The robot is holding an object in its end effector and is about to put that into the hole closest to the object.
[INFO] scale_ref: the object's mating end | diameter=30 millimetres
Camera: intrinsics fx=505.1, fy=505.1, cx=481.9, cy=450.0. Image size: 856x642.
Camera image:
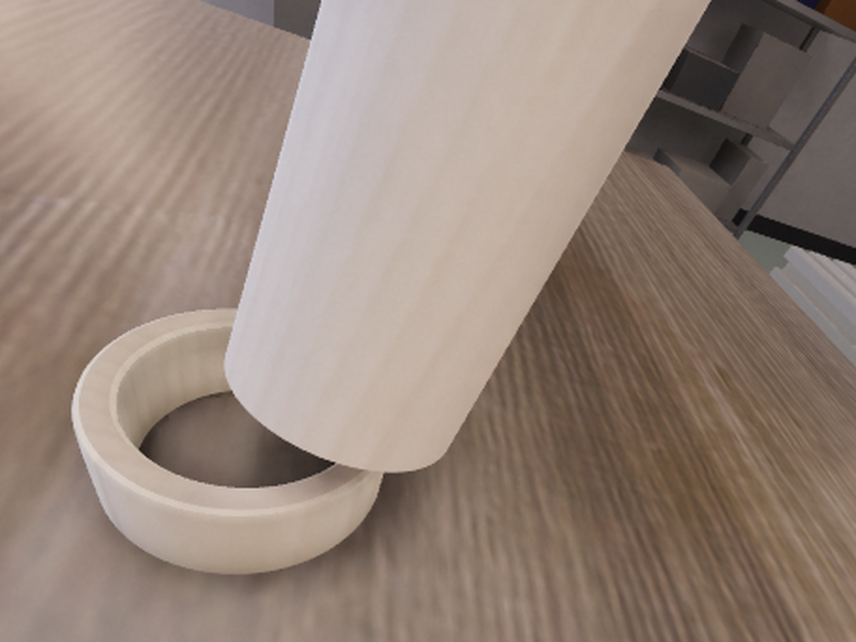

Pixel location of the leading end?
(348, 393)
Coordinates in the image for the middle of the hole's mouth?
(252, 393)
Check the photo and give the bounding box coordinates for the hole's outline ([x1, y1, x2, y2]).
[112, 322, 368, 485]
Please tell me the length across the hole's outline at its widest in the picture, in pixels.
256
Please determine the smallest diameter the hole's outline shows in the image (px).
163
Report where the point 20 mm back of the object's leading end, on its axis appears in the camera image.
(409, 253)
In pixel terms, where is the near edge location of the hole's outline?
(237, 486)
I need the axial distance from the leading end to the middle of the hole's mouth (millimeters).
8.8
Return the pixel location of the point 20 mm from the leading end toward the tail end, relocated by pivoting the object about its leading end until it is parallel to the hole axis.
(372, 254)
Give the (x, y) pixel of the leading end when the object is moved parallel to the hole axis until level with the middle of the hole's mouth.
(340, 438)
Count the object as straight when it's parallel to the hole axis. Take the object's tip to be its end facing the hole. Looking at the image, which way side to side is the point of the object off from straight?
Left
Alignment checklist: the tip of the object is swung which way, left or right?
left
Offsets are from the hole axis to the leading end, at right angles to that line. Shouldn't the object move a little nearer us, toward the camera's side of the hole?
No
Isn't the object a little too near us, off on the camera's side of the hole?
Yes
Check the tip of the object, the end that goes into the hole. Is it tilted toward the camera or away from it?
Toward the camera
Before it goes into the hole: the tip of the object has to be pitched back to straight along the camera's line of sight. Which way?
Away from the lens
